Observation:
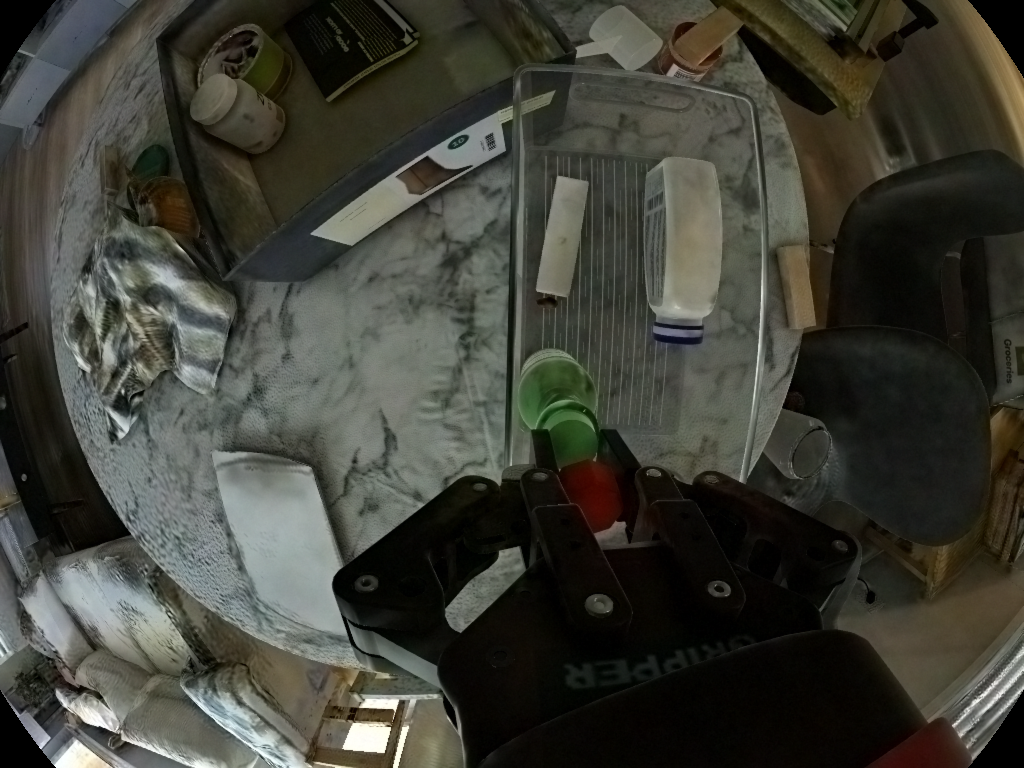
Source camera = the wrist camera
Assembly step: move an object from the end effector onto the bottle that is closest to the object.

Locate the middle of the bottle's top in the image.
(571, 446)

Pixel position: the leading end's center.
(583, 487)

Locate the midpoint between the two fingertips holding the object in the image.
(571, 450)

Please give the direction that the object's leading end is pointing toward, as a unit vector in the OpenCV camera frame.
[-0.02, -0.39, 0.92]

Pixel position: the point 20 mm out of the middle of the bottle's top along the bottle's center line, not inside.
(576, 464)

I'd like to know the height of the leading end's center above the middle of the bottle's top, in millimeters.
21.0

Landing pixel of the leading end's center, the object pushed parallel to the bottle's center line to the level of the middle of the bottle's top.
(577, 466)

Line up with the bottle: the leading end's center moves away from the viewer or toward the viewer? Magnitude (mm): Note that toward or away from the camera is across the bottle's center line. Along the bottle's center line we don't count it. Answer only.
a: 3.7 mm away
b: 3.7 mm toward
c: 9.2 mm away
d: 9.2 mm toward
d

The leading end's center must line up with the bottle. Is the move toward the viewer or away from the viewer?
Toward

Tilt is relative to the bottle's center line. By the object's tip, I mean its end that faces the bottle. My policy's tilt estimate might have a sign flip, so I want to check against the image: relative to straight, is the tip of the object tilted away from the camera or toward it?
The tip is tilted toward the camera.

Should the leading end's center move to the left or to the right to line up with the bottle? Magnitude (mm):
0.0 mm

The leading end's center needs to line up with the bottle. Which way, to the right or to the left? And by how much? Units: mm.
0.0 mm
